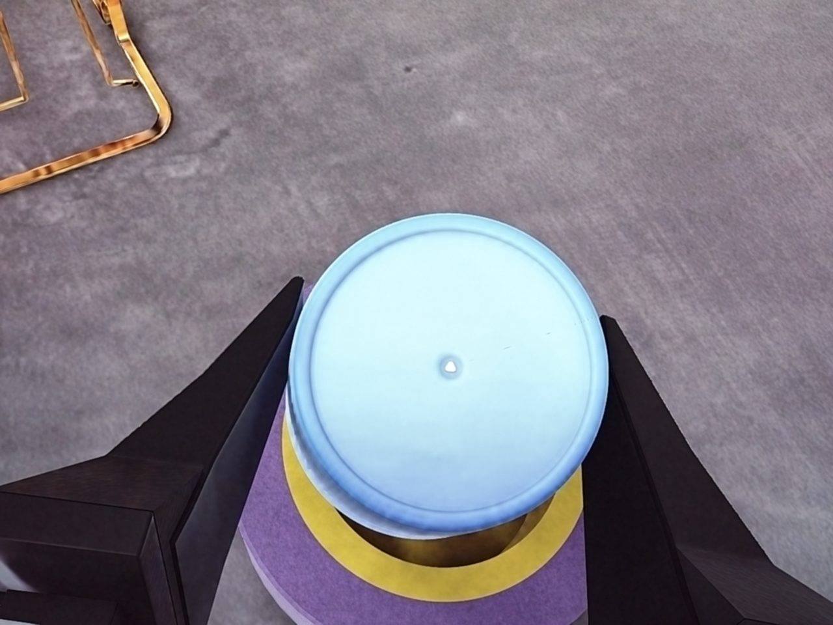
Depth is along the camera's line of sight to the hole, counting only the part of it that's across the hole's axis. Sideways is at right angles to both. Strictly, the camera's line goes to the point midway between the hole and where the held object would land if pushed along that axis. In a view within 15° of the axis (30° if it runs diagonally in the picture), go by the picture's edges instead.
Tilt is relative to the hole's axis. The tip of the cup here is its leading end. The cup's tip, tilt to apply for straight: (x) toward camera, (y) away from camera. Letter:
x
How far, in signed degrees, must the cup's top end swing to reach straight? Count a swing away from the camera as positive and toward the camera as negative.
+17°
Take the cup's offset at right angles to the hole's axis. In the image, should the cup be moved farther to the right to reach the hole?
Yes
